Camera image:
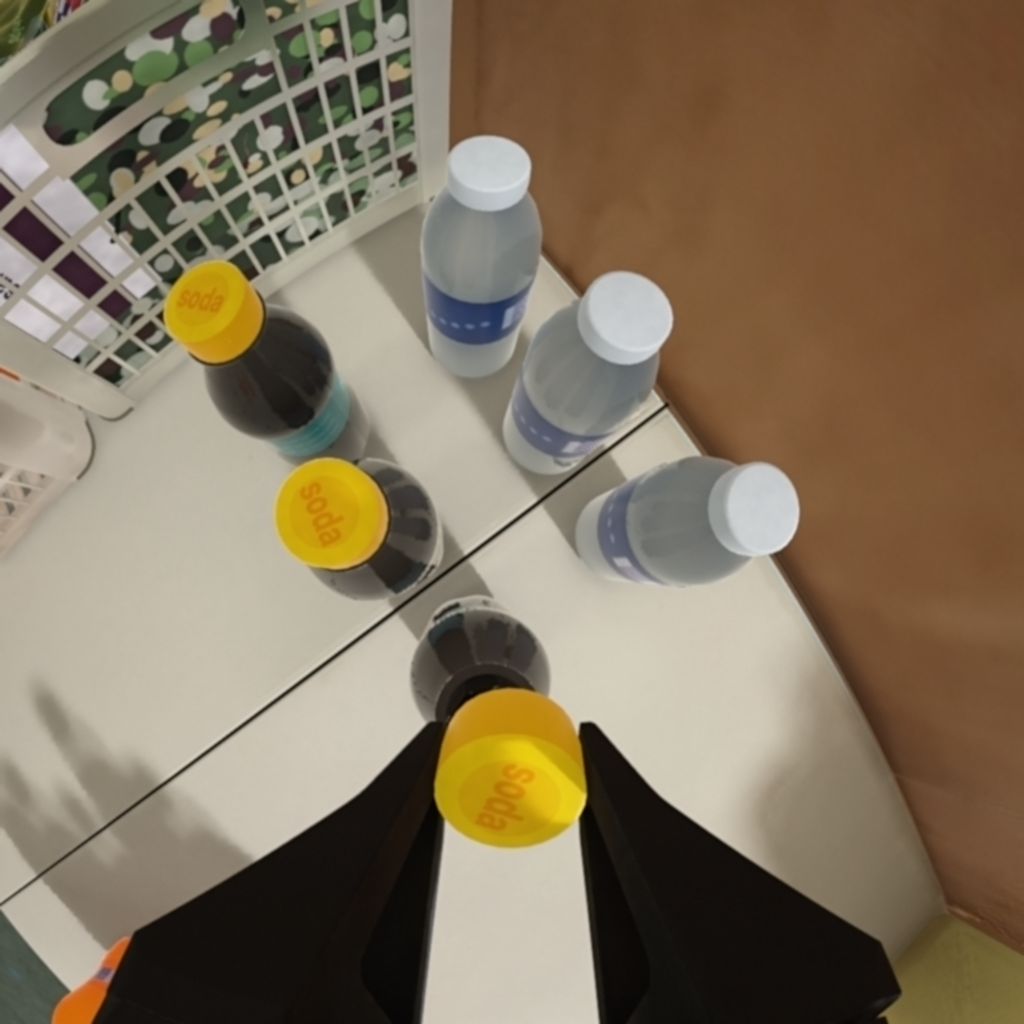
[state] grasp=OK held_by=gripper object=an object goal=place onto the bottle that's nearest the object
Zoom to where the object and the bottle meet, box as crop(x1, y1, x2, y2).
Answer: crop(360, 630, 600, 870)
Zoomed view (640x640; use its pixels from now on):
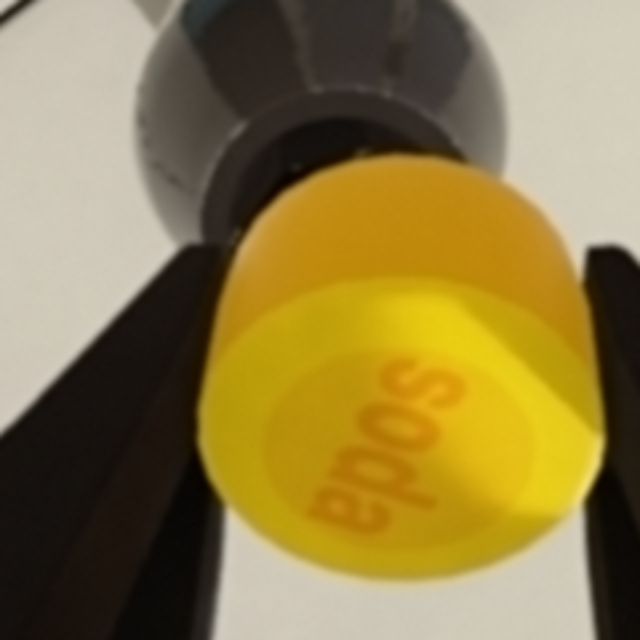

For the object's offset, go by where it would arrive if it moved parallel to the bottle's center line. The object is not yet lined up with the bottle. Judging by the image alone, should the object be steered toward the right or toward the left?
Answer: Toward the left

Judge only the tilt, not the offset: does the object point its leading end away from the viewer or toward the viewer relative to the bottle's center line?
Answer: Toward

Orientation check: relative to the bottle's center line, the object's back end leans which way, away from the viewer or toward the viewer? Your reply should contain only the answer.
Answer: Away

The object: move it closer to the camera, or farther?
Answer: Farther

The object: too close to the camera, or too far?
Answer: Too close

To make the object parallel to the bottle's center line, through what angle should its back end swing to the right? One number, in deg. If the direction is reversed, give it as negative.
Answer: 9

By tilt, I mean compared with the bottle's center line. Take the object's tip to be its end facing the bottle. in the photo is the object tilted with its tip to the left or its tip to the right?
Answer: right

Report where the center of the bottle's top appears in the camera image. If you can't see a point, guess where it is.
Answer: [351, 267]

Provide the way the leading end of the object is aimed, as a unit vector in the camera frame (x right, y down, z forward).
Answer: [0.01, -0.13, 0.99]

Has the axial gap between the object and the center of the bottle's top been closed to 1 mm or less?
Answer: No

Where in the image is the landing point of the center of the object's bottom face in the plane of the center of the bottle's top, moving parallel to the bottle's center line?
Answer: [378, 225]
